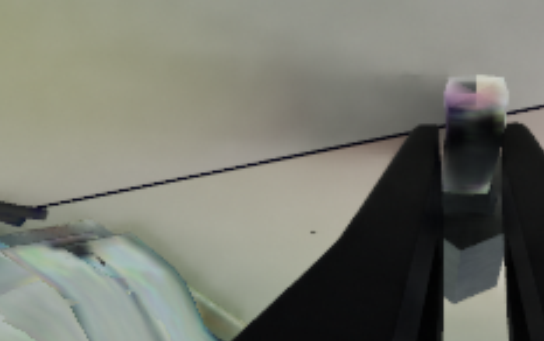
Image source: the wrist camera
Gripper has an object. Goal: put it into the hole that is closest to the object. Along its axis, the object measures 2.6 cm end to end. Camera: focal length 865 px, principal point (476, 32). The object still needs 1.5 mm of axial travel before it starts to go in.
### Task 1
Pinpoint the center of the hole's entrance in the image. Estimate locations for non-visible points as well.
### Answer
(466, 199)

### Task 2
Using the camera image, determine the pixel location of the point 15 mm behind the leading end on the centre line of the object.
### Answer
(471, 133)

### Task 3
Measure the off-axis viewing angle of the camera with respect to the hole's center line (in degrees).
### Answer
23

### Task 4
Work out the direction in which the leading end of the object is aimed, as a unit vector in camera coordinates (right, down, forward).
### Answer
[-0.06, 0.54, 0.84]

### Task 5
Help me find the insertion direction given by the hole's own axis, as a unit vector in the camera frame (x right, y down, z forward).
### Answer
[-0.06, 0.55, 0.83]

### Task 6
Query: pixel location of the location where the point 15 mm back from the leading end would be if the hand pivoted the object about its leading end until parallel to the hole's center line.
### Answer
(471, 131)

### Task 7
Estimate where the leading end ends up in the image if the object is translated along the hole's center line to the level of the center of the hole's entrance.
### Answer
(464, 183)

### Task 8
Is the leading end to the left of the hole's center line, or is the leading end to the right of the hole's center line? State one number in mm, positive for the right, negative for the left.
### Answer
-0.5

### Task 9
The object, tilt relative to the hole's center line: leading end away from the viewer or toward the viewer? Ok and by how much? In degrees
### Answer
1° away

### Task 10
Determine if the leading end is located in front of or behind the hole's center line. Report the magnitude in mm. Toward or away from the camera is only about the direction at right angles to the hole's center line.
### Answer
2.4 mm behind

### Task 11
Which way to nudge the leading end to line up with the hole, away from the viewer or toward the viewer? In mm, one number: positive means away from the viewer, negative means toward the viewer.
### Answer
-2.4

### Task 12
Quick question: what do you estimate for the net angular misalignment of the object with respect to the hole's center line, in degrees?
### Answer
1

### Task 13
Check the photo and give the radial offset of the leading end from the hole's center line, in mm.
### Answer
2.5
